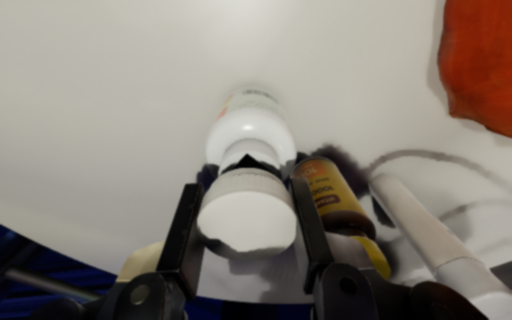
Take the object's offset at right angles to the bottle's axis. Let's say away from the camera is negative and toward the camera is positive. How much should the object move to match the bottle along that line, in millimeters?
+3.2 mm
